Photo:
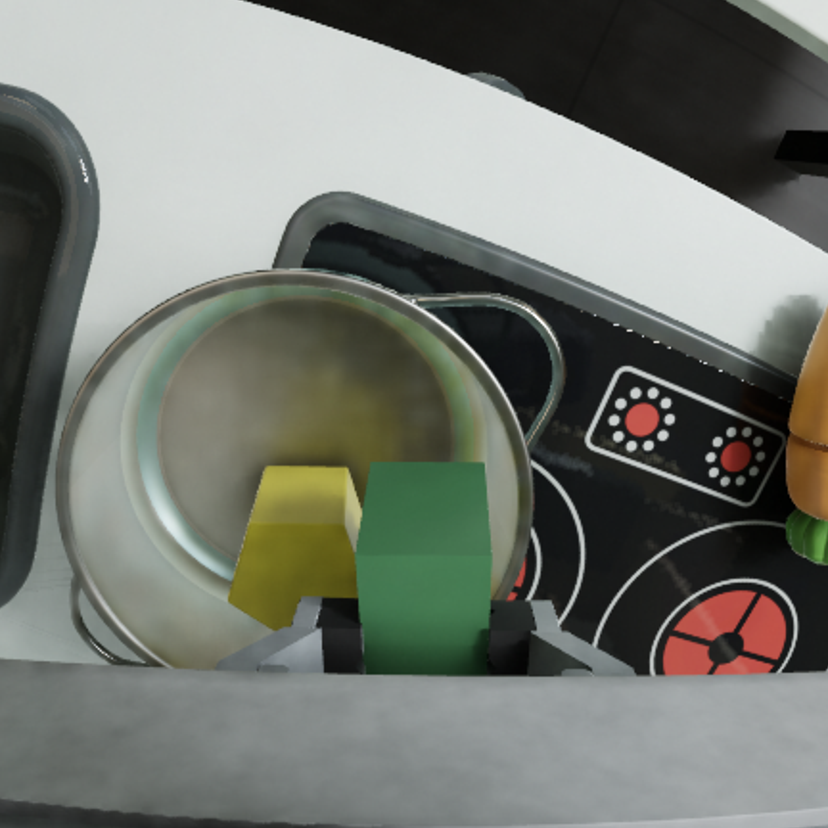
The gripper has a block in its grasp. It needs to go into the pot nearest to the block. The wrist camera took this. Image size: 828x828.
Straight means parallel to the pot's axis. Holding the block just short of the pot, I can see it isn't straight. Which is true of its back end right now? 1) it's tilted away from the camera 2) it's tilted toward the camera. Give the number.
1
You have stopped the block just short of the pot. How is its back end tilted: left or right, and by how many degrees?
Left, 5°
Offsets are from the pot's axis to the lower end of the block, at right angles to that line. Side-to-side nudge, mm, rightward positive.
-34 mm
